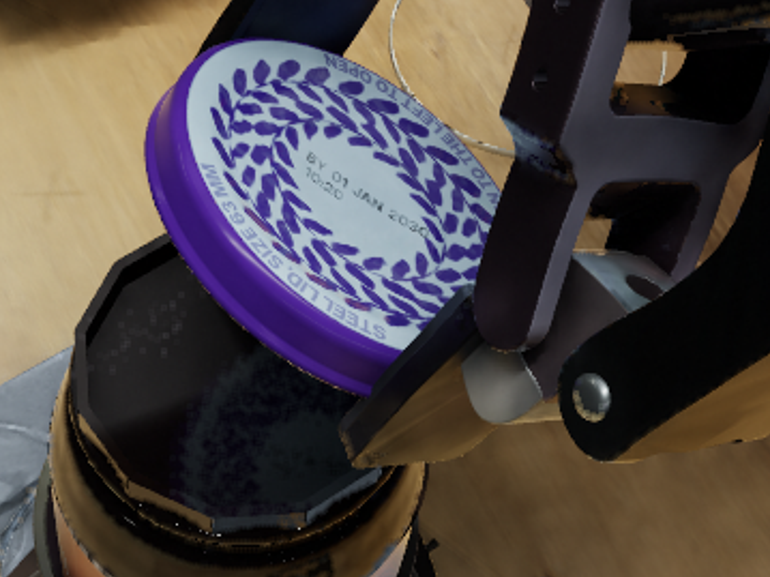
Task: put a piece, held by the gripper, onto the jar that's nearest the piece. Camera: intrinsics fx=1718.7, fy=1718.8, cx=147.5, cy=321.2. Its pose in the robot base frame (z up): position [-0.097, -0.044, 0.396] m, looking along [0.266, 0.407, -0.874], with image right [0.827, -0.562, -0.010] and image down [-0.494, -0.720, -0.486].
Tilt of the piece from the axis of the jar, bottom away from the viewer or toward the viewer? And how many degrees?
18° toward
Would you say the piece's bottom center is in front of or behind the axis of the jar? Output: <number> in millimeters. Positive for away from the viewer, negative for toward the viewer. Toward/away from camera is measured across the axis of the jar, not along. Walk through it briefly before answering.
Bottom at (331, 230), jar at (243, 359)
Gap along the axis ≈ 37.8 mm
Pushed straight on, it lands at (312, 346)
Its miss has a component of 20.7 px away from the viewer
Scale that way ≈ 5.1 px/mm
Offset = 20.7 / 5.1 = 4.1 mm
Answer: 4.1
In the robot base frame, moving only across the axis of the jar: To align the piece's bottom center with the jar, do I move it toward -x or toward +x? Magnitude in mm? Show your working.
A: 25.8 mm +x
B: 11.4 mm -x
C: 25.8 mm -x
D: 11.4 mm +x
Move to the right ≈ -11.7 mm, along [0.74, -0.67, 0.00]
Move away from the viewer ≈ -4.1 mm, along [0.67, 0.74, 0.00]
x: -11.7 × 0.74 + -4.1 × 0.67 = -11.4 mm
Answer: B
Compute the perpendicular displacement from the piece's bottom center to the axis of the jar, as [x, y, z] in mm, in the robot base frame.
[-11.4, 4.8, 0.0]
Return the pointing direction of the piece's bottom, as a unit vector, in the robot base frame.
[-0.52, 0.11, -0.85]
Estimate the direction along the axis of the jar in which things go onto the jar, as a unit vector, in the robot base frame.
[0.00, 0.00, -1.00]
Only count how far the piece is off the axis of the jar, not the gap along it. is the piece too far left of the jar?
no
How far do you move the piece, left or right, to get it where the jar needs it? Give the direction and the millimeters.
11.7 mm left
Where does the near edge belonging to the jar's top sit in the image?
(222, 518)
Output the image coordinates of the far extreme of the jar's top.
(262, 214)
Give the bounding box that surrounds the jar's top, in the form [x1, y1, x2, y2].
[74, 215, 416, 517]
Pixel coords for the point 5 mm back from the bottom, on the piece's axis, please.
(349, 209)
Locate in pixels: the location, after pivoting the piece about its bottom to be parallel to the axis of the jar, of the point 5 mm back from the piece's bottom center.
(333, 212)
